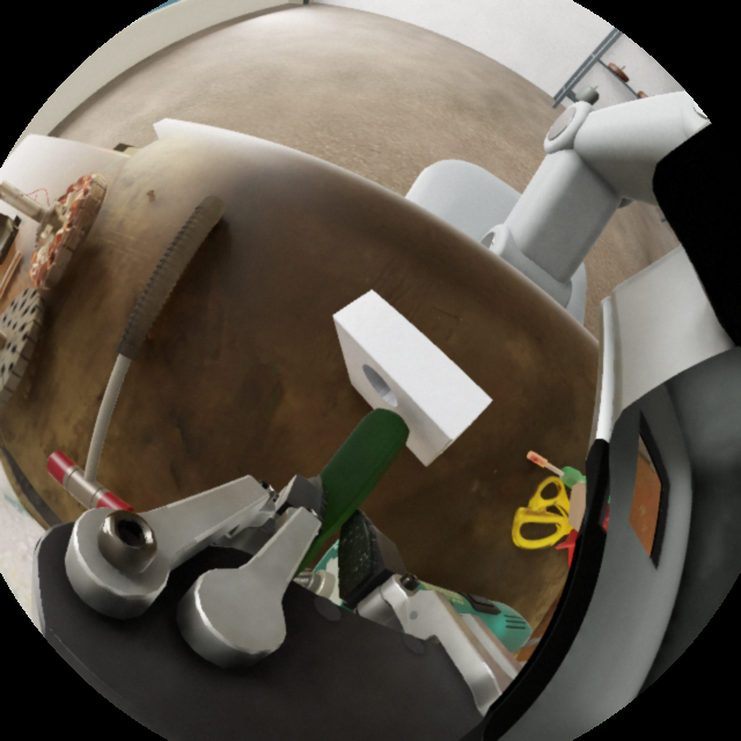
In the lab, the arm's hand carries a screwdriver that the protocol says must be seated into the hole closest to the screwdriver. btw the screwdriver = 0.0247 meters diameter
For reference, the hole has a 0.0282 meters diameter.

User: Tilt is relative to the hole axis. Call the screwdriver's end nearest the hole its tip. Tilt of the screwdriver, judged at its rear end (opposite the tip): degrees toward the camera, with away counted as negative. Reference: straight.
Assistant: 11°

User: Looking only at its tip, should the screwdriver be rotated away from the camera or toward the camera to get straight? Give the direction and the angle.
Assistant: Toward the camera, 11°

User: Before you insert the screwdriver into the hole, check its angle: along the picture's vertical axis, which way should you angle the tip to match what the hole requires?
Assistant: Down

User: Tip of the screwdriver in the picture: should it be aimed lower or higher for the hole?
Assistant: lower

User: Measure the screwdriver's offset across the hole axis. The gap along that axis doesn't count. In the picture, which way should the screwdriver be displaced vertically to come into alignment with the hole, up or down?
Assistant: Up
